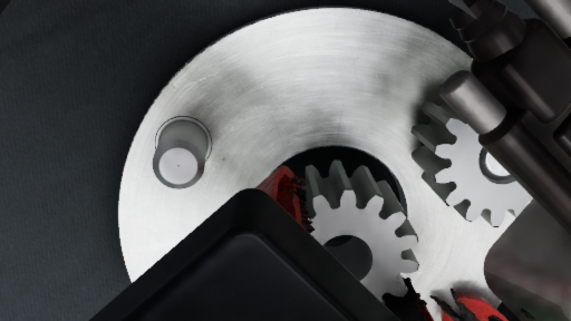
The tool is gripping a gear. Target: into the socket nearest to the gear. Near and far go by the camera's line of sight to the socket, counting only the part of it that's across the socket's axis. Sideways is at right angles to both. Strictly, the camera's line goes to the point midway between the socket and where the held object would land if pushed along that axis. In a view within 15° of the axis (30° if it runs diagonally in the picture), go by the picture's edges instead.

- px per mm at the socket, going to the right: 3.0
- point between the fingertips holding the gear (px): (327, 246)
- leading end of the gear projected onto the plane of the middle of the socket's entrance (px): (328, 212)
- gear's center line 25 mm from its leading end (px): (344, 259)
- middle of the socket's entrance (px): (330, 220)
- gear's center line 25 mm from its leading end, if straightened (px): (347, 256)
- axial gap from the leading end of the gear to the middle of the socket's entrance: 10.5 mm
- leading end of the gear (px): (333, 224)
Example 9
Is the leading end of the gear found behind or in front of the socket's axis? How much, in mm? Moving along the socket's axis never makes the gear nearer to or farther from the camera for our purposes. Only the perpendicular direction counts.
in front, 2.9 mm
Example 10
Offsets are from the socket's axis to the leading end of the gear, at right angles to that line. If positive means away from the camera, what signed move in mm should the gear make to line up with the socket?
+2.9 mm
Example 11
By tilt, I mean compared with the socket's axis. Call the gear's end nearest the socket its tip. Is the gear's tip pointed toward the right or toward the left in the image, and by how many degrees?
Toward the right, 2°
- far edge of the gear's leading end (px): (356, 280)
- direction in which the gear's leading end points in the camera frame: [-0.06, -0.30, 0.95]
